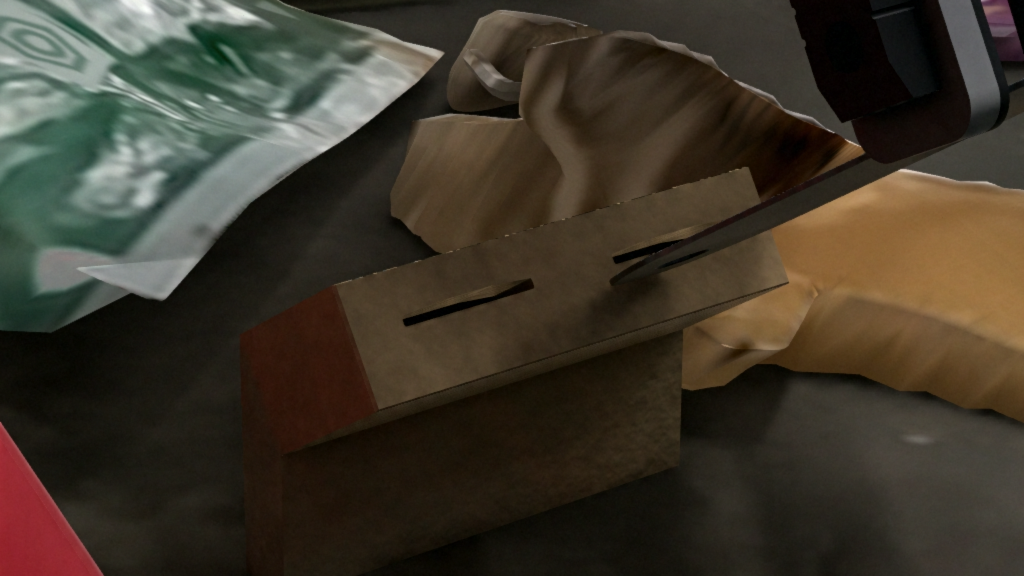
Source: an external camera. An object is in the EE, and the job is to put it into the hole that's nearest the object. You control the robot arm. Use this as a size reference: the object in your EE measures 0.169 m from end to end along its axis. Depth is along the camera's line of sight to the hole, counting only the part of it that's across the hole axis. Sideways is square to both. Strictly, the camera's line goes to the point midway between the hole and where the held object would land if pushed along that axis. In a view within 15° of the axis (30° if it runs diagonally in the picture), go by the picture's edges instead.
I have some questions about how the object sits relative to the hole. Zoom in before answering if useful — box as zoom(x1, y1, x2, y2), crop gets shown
zoom(474, 26, 1024, 576)
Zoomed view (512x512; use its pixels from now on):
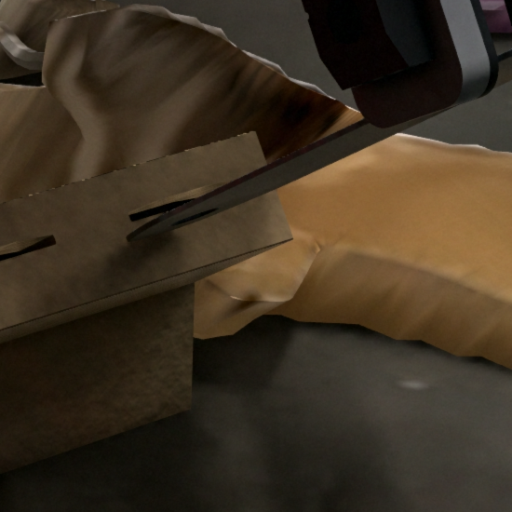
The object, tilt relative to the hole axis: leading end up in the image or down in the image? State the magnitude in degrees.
0 degrees
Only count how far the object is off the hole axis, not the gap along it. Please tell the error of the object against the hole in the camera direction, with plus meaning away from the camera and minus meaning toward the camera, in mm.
-9.0 mm
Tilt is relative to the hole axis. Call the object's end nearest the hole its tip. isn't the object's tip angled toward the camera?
yes
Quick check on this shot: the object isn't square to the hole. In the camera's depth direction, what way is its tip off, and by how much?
Toward the camera, 3°
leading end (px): [153, 233]
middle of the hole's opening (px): [185, 198]
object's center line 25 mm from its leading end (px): [245, 189]
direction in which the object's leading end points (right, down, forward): [-0.53, 0.26, 0.81]
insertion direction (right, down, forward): [-0.49, 0.24, 0.84]
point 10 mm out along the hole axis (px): [219, 182]
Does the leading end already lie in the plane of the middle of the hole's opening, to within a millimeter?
yes
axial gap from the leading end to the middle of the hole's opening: 0.8 mm
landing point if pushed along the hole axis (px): [150, 234]
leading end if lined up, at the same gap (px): [188, 197]
